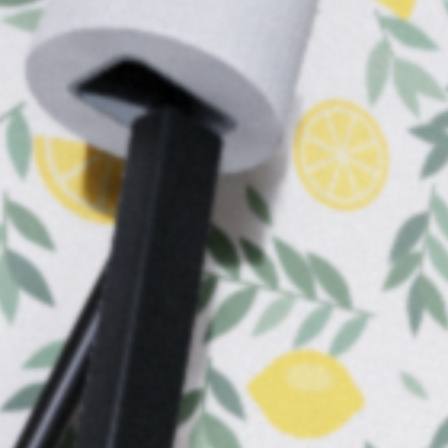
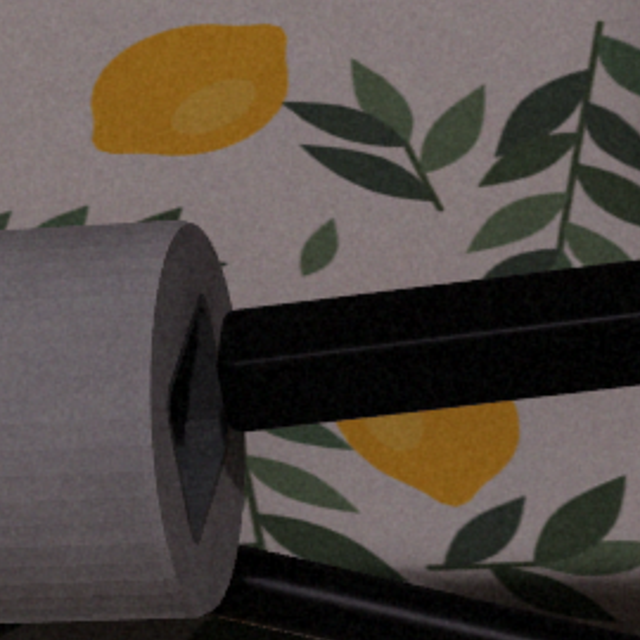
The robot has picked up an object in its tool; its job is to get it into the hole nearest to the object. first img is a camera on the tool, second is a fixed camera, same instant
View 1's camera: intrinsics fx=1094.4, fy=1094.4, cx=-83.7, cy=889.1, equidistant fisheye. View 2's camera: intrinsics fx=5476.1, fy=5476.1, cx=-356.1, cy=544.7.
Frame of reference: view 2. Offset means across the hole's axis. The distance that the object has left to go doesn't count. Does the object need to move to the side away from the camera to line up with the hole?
No

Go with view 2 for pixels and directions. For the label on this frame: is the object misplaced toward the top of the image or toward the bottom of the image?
Top

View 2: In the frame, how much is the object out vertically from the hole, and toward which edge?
2.6 mm, toward the top edge

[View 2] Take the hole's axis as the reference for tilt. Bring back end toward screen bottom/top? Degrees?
Toward screen bottom, 4°

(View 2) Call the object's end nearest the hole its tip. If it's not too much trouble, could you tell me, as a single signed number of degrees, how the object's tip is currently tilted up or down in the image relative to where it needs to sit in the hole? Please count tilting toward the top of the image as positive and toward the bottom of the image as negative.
-4°

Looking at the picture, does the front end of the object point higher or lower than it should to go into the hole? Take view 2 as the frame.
lower

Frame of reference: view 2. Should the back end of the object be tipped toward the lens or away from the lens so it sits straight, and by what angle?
Toward the lens, 6°

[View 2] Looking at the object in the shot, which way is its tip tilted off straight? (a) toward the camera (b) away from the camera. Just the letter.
a
